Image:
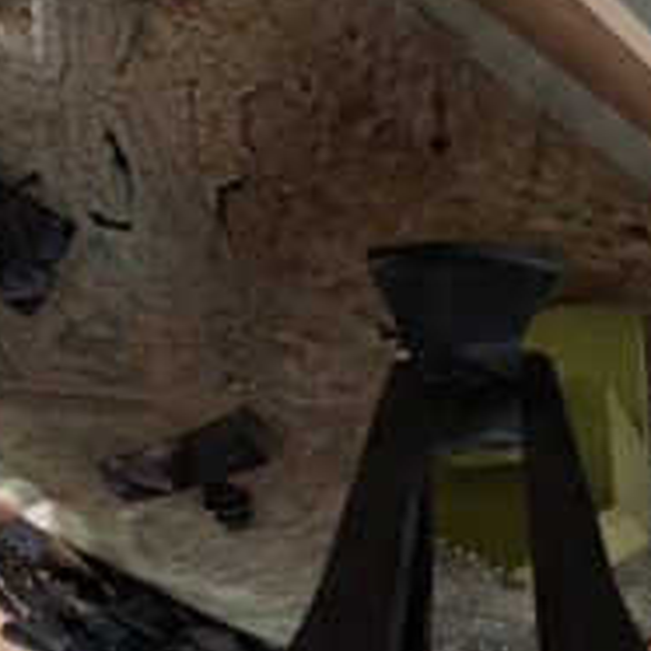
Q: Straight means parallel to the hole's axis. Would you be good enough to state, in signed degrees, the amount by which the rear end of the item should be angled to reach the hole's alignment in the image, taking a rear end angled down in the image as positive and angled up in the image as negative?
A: +4.9°

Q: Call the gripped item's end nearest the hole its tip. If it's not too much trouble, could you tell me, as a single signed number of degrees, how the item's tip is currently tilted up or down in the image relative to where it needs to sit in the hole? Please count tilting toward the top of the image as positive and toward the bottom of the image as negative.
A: -4.9°

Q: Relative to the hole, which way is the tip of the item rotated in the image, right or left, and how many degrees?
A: Left, 11.3 degrees
